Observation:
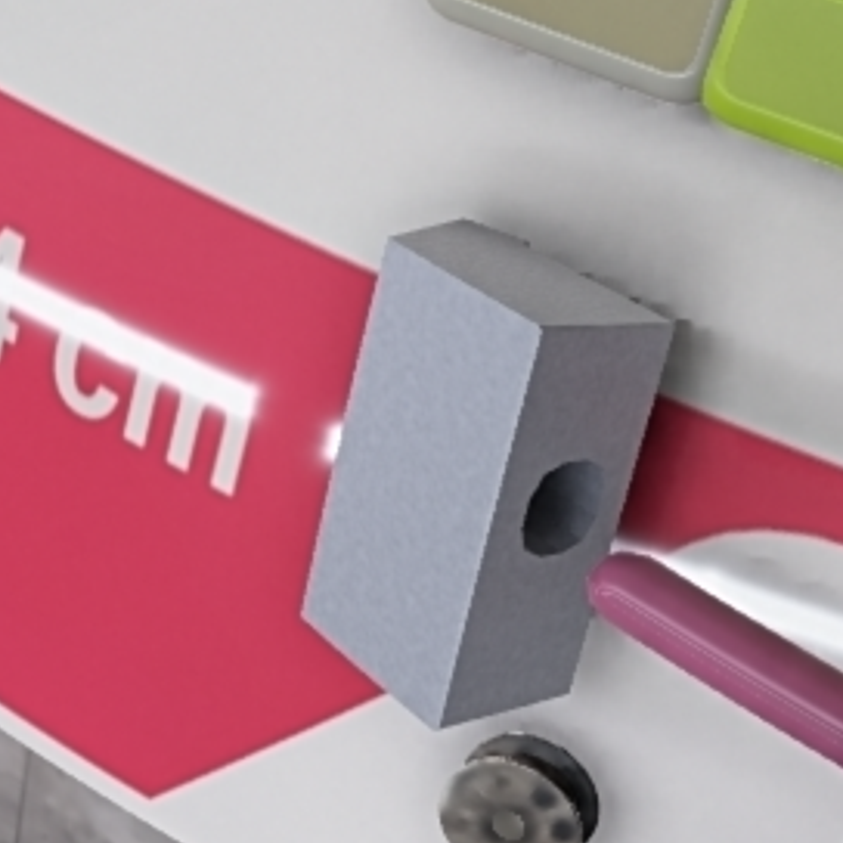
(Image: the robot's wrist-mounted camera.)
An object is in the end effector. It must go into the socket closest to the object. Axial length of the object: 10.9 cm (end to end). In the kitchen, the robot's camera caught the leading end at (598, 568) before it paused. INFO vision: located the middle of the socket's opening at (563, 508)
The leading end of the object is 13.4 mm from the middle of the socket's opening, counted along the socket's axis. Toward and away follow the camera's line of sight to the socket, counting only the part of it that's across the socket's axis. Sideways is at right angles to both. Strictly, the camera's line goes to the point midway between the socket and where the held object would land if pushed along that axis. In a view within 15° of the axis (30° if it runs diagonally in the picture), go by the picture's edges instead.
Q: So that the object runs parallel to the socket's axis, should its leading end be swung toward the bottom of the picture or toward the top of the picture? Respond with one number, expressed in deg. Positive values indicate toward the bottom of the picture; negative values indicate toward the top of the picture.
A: 0
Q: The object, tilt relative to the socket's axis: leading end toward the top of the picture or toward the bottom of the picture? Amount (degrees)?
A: 0°
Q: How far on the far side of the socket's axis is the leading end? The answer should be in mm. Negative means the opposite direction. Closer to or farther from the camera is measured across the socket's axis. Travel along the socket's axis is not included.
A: -4.6
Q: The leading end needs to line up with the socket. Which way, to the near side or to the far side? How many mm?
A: far side, 4.6 mm
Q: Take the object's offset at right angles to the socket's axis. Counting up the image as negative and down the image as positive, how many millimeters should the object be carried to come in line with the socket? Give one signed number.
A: -4.3 mm
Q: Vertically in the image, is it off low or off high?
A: Low
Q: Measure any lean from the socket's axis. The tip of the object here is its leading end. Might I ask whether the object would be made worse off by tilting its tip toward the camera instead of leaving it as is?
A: Yes
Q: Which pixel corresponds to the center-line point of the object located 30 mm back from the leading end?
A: (781, 682)
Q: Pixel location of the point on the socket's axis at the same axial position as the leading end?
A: (631, 551)
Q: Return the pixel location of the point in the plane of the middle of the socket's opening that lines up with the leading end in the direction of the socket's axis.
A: (531, 523)
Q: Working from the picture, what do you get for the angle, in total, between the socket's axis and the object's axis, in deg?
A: 8°
